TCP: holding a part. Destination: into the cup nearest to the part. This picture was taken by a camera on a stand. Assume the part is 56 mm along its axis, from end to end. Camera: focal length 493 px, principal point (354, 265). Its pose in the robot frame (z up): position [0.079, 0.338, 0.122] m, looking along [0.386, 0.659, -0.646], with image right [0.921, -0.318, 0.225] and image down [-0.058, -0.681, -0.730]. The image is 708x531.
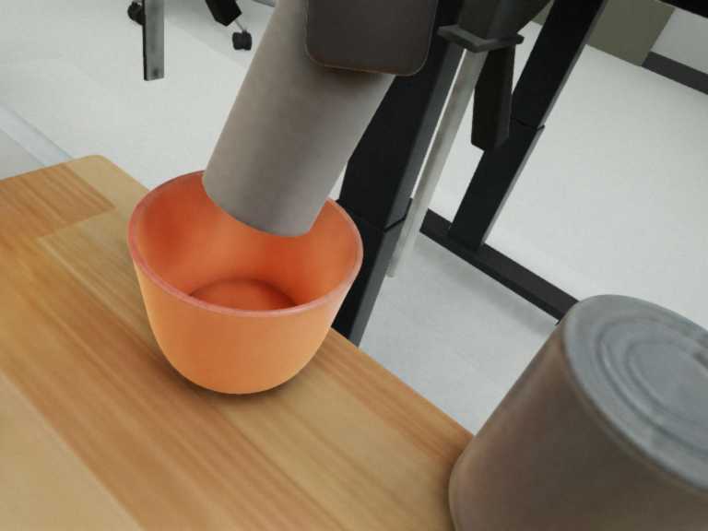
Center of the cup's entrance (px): (252, 229)
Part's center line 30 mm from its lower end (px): (313, 89)
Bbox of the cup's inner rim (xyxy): [135, 170, 355, 309]
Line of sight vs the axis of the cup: 51°
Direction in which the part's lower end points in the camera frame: [-0.49, 0.76, 0.43]
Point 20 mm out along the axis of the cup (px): (260, 161)
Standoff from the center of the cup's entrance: 9 mm
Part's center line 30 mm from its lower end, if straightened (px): (272, 83)
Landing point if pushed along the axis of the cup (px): (254, 230)

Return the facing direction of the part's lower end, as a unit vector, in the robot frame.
[-0.33, -0.09, -0.94]

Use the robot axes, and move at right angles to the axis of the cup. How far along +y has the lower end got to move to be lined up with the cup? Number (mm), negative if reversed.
0

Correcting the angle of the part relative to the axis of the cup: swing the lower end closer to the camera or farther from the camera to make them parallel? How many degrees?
Farther, 10°

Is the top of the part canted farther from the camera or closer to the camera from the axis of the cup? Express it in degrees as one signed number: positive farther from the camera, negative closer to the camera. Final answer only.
10

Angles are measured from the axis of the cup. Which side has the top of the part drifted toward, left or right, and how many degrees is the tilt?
Right, 17°

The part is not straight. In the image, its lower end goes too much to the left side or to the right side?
left

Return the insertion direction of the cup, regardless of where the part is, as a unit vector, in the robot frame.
[0.00, 0.00, -1.00]

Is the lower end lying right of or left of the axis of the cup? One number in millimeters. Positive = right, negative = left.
1

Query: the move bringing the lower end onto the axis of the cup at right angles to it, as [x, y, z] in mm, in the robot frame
[-0.5, 0.4, 0.0]

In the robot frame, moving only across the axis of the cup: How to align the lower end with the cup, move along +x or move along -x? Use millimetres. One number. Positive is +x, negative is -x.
0
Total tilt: 20°
